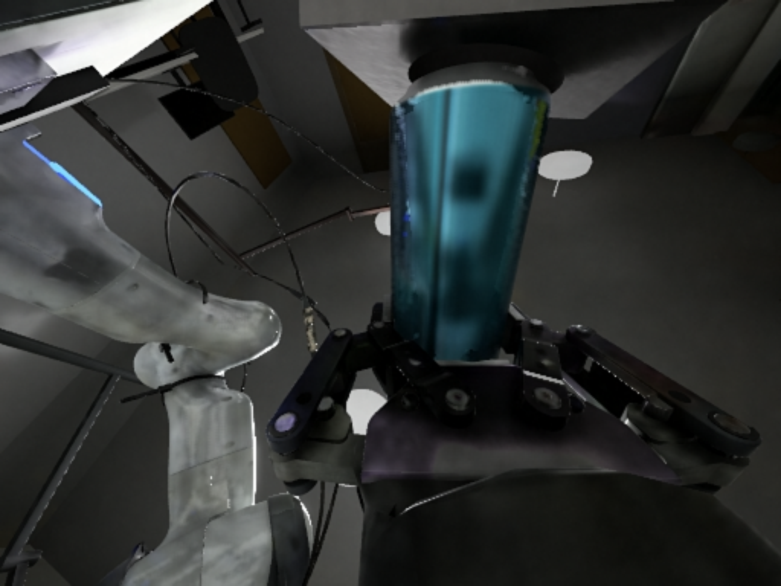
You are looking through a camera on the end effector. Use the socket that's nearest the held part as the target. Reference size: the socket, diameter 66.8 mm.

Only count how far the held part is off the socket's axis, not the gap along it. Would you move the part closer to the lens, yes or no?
No
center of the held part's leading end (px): (466, 90)
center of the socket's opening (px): (480, 83)
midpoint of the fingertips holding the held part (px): (438, 303)
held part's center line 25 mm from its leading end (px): (460, 158)
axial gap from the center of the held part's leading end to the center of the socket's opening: 7 mm
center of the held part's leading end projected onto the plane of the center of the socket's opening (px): (471, 68)
